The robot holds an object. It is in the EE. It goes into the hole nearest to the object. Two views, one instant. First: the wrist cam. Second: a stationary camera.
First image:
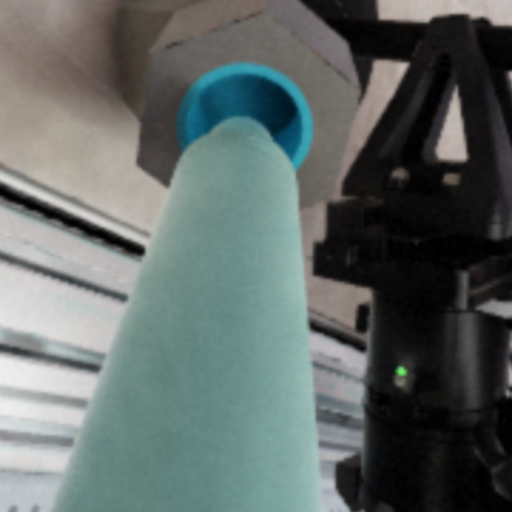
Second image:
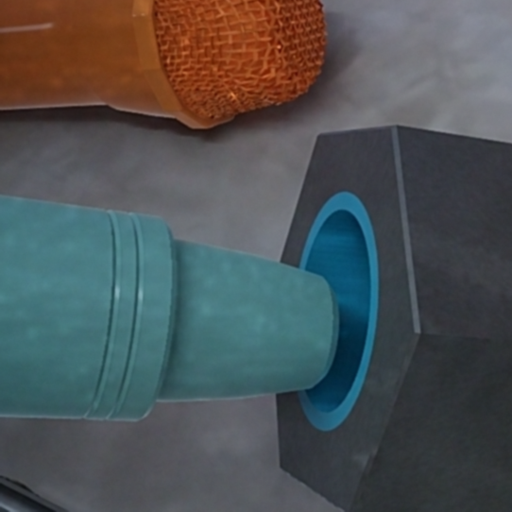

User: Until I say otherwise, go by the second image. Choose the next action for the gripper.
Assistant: Move the object 3.5 mm toward the top of the picture and 1.4 mm to the far side. Then guide it straight in.
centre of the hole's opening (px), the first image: (244, 129)
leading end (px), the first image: (240, 144)
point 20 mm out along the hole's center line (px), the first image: (239, 158)
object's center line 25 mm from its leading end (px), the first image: (235, 182)
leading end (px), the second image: (321, 332)
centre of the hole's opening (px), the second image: (331, 310)
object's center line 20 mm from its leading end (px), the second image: (192, 321)
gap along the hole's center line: 1.8 mm
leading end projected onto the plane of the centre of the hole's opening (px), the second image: (332, 333)
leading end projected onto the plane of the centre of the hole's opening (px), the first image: (241, 142)
